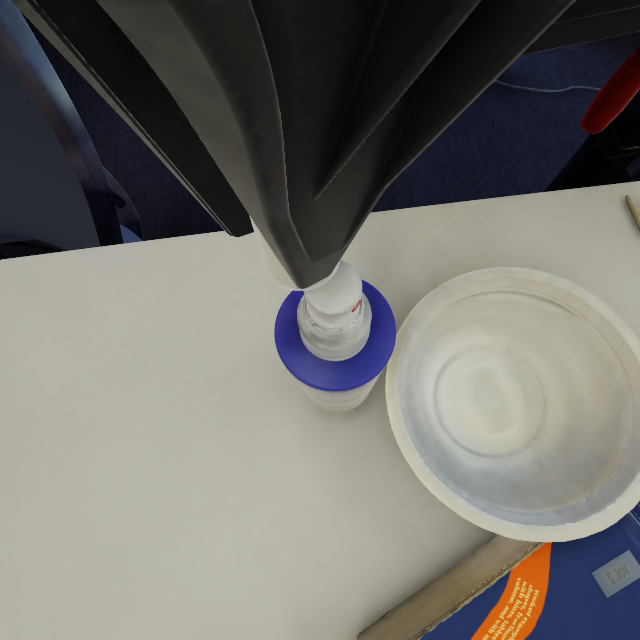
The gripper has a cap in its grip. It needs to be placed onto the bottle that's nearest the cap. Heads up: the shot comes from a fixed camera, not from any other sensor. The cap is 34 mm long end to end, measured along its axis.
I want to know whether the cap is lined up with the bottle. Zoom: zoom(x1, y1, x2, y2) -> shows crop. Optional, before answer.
zoom(210, 150, 440, 380)
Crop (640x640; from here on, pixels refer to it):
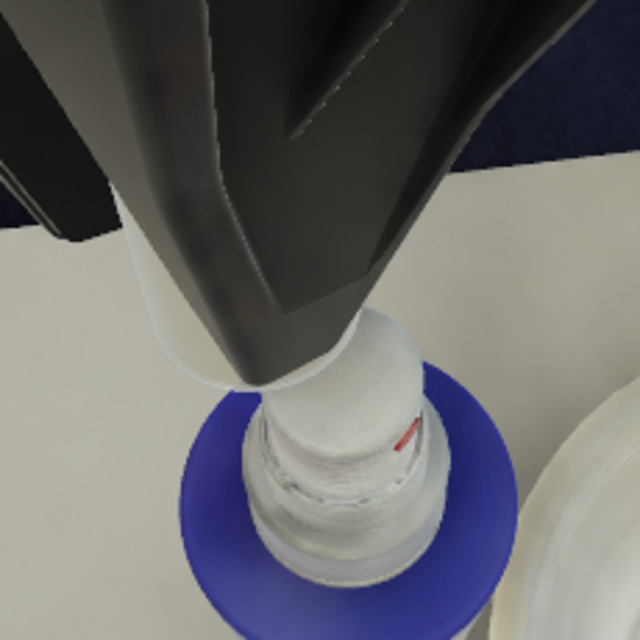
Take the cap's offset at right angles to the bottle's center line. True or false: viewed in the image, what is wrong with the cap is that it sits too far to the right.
False
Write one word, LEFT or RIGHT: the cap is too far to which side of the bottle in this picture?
LEFT
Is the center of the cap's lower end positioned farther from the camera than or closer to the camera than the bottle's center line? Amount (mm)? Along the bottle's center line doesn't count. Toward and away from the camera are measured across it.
9.0 mm farther
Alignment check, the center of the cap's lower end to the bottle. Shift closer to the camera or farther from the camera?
Closer
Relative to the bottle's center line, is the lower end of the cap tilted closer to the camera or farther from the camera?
Closer
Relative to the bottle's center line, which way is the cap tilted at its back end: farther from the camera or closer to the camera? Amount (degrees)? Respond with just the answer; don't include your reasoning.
8° farther
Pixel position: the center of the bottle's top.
(341,376)
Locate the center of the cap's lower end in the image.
(255,299)
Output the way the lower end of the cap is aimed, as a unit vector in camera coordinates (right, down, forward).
[0.04, 0.42, 0.91]
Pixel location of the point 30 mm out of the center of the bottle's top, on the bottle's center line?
(331,235)
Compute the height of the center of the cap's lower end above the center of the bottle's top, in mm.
2.7
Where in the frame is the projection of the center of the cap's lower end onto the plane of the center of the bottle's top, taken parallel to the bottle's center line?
(258,310)
